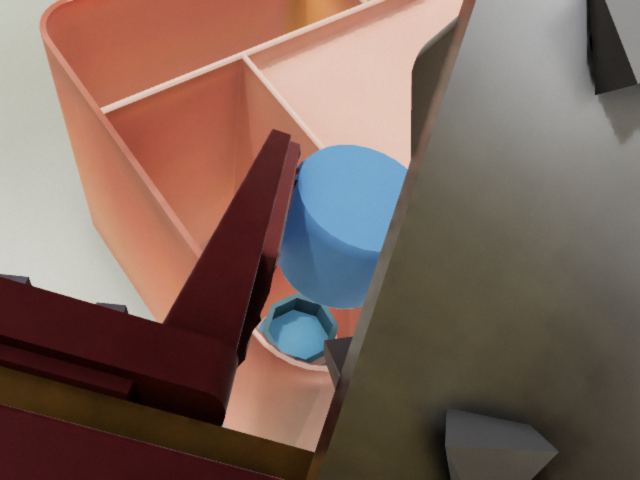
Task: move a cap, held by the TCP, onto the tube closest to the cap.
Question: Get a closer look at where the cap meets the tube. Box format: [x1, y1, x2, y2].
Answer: [140, 140, 460, 460]
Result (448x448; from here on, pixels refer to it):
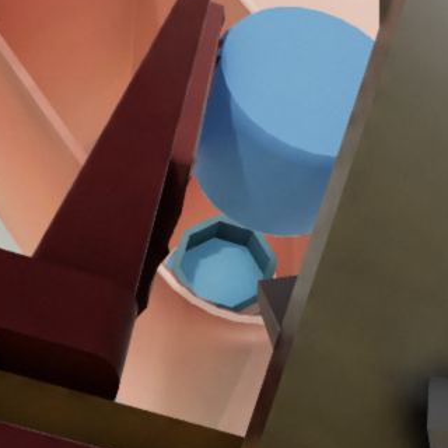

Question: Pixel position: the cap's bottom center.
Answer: (269, 167)

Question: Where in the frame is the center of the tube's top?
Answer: (225, 262)

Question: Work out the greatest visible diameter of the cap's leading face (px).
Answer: 169

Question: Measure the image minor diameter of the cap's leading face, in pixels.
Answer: 129

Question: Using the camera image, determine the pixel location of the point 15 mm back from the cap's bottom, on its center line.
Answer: (301, 105)

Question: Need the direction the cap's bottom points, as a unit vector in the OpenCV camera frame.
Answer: [-0.28, 0.60, 0.75]

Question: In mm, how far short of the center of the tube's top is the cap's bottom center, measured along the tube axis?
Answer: 43.8 mm

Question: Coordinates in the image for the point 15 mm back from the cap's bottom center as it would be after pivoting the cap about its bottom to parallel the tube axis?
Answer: (289, 115)

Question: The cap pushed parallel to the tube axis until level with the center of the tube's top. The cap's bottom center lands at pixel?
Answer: (229, 276)

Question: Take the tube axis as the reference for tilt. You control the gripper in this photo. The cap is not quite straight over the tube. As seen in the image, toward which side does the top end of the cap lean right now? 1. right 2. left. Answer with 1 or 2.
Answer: 1

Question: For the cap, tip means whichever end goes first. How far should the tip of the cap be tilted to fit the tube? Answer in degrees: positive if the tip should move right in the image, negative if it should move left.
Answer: +4°

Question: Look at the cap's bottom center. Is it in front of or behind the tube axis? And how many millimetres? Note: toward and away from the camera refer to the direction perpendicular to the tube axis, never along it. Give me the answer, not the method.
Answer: 2.4 mm in front

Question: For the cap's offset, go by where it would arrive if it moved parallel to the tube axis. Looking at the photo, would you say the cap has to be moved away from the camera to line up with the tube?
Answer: Yes

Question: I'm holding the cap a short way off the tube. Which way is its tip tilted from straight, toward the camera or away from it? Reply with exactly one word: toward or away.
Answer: toward

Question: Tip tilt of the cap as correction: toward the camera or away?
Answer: As correction, the tip should be tilted 9° away from the camera.

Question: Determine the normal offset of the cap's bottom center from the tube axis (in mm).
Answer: 2.8
